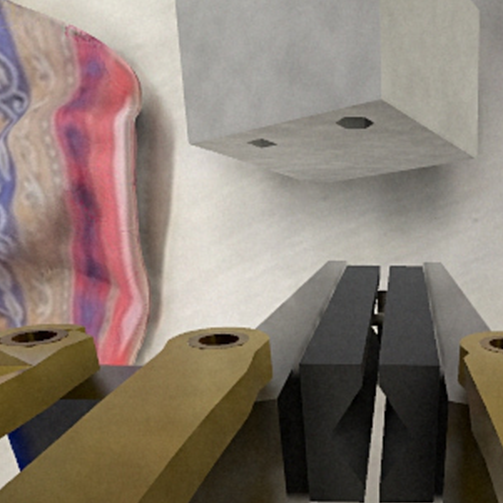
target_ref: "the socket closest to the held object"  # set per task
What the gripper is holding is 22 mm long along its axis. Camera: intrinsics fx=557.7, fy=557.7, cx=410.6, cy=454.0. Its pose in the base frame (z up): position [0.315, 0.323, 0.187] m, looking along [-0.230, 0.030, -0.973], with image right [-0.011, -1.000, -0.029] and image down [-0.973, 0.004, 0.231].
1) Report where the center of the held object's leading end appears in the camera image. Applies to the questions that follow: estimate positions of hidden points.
[383, 290]
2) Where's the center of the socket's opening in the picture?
[354, 123]
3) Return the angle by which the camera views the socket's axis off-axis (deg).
73°
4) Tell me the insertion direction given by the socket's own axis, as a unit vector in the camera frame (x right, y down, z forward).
[-0.01, -0.97, -0.23]
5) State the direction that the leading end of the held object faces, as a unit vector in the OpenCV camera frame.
[0.00, -0.98, -0.19]
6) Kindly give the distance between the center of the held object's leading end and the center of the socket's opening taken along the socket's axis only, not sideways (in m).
0.0347 m
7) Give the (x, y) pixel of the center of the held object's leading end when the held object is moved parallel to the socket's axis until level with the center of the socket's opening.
[380, 126]
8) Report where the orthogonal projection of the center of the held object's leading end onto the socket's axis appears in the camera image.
[360, 290]
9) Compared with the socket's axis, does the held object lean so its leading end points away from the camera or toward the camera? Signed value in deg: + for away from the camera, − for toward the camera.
2
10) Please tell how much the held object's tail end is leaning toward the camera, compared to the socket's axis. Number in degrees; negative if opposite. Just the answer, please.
2
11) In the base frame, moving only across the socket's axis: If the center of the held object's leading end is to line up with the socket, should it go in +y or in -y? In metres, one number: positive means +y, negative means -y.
0.0053
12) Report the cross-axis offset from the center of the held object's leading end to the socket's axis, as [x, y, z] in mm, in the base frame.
[0.0, 5.3, 2.5]
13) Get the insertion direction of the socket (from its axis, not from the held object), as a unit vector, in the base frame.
[1.00, 0.00, 0.00]
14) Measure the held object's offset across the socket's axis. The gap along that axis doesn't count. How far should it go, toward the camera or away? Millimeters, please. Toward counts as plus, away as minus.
+1.9 mm
